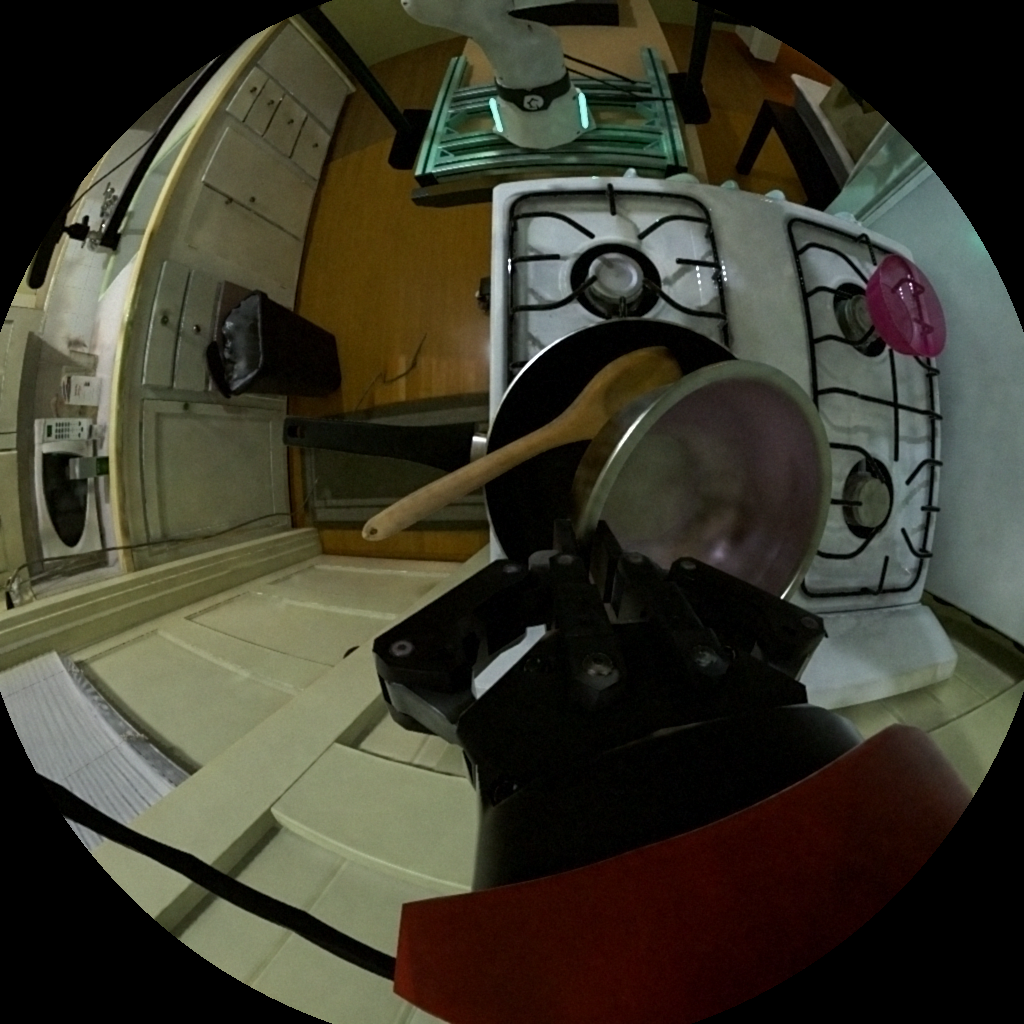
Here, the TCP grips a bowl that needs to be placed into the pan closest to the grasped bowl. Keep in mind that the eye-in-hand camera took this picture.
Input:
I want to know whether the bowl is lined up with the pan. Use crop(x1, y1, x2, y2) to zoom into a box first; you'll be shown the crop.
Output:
crop(270, 240, 860, 830)
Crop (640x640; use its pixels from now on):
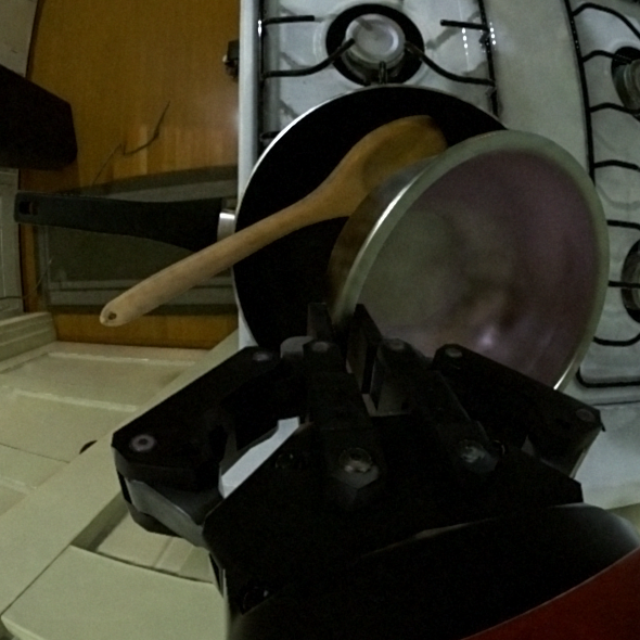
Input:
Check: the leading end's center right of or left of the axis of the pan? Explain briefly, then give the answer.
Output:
Leading end at x=412, y=270, pan at x=408, y=260
Gap along the axis ≈ 34.6 mm
Pushed straight in, it lands at x=405, y=265
Its miss has a component of 3.4 px left
Scale that way ≈ 1.33 px/mm
Offset = 3.4 / 1.33 = 2.6 mm
Answer: left
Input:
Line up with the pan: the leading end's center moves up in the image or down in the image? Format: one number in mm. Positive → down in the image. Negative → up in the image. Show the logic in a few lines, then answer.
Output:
Leading end at x=412, y=270, pan at x=408, y=260
Gap along the axis ≈ 34.6 mm
Pushed straight in, it lands at x=405, y=265
Its miss has a component of 5.5 px down in the image
Scale that way ≈ 1.37 px/mm
Offset = 5.5 / 1.37 = 4.0 mm
Answer: -4.0
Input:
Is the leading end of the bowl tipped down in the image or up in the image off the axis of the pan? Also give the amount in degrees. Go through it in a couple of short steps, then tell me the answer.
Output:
Leading end at x=412, y=270
50 mm back along its center line: x=457, y=297
If it were straight, that would be at x=428, y=278
The difference has a component of 18.8 px down in the image
At about 1.87 px/mm, that's 18.8 / 1.87 = 10.1 mm
Its back end leans asin(10.1 / 50) = 12° that way, so its leading end points up in the image
Answer: 12° up
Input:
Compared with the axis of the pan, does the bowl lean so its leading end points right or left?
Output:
left
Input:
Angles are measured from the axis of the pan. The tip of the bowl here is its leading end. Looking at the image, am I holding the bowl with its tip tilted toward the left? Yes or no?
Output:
Yes
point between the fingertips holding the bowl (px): x=334, y=325
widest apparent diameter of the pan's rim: 336 px
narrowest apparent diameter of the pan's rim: 327 px
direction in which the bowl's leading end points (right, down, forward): [-0.18, -0.35, 0.92]
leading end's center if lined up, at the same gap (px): x=416, y=264
